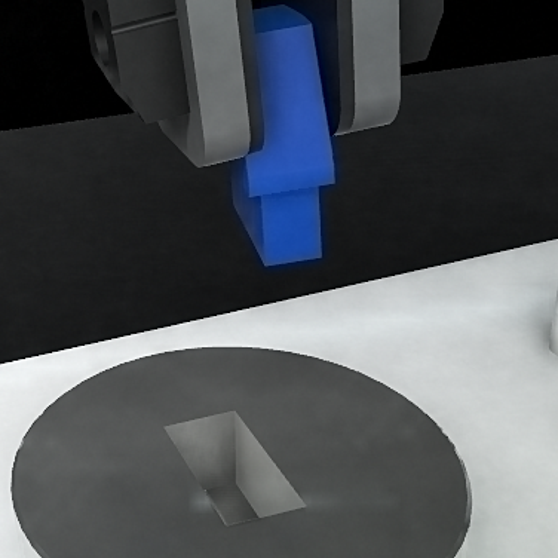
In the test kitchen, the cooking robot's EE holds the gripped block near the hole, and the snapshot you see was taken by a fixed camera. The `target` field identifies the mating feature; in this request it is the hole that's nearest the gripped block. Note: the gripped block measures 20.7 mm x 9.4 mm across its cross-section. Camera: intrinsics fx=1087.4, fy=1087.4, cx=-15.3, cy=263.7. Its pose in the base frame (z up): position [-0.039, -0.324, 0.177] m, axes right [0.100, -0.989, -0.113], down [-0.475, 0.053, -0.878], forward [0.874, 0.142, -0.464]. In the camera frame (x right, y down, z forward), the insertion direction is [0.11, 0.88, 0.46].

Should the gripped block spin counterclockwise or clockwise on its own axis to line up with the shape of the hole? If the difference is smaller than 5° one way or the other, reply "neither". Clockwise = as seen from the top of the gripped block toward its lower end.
counterclockwise
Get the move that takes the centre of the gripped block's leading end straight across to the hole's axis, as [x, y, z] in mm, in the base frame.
[-1.5, 5.7, 0.0]
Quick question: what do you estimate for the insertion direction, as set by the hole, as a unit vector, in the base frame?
[0.00, 0.00, -1.00]
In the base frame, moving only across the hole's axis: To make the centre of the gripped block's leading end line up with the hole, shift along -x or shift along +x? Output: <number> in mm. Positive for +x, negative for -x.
-1.5
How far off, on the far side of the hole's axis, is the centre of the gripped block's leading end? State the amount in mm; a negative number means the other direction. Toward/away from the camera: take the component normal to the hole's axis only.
2.1
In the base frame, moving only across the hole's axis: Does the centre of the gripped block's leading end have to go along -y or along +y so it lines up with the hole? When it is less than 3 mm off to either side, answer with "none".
+y
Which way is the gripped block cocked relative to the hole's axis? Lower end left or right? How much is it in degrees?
right, 4°
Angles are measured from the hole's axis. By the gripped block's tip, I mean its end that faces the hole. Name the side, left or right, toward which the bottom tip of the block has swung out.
right
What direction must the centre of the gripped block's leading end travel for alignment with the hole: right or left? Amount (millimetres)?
left, 5.5 mm
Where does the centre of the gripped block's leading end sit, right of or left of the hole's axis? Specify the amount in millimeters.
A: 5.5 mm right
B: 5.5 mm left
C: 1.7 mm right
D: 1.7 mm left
A
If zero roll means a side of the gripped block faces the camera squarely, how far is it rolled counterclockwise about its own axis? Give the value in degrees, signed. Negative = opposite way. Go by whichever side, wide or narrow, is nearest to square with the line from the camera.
12
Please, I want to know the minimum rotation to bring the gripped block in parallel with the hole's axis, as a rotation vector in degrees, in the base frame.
[4, -1, 0]
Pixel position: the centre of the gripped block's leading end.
(274, 229)
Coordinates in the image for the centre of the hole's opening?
(230, 464)
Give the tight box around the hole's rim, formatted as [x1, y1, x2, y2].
[163, 410, 306, 526]
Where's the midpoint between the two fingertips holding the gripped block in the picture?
(262, 63)
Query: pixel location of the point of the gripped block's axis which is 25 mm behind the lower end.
(261, 29)
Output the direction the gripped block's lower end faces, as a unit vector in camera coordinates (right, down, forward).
[0.18, 0.88, 0.44]
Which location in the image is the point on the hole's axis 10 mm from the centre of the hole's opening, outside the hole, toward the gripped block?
(230, 404)
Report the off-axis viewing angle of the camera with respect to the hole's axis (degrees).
51°
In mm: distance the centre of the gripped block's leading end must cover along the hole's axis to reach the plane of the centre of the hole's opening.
34.8 mm
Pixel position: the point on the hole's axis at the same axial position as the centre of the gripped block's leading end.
(228, 237)
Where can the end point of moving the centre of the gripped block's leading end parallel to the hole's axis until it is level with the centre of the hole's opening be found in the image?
(272, 456)
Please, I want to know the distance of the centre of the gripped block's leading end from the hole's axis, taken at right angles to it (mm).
5.9 mm
